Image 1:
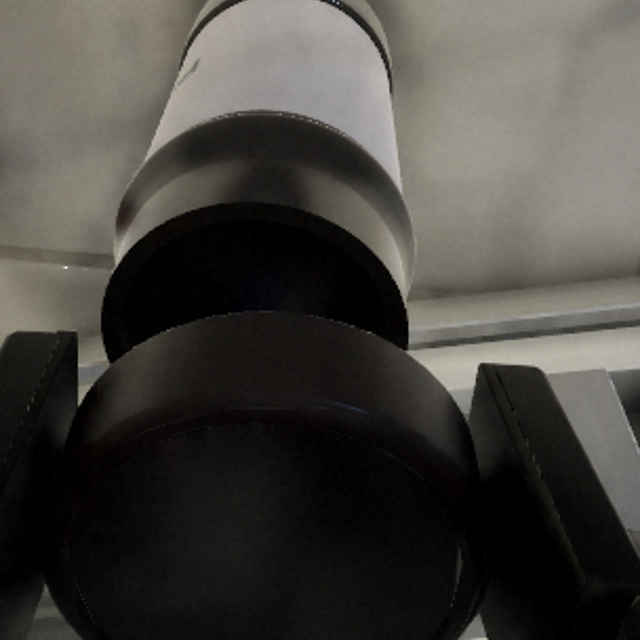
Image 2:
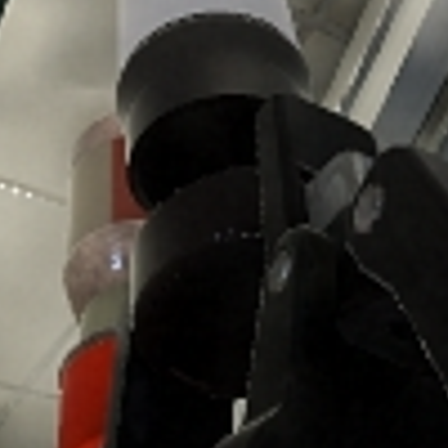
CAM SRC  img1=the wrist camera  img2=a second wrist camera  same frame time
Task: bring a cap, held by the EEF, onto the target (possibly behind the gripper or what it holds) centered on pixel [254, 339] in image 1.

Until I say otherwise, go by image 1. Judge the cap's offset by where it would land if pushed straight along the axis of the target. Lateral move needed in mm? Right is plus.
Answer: -3 mm

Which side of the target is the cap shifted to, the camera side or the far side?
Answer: The far side, 2 mm.

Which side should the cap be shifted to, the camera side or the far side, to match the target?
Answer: The camera side, 2 mm.
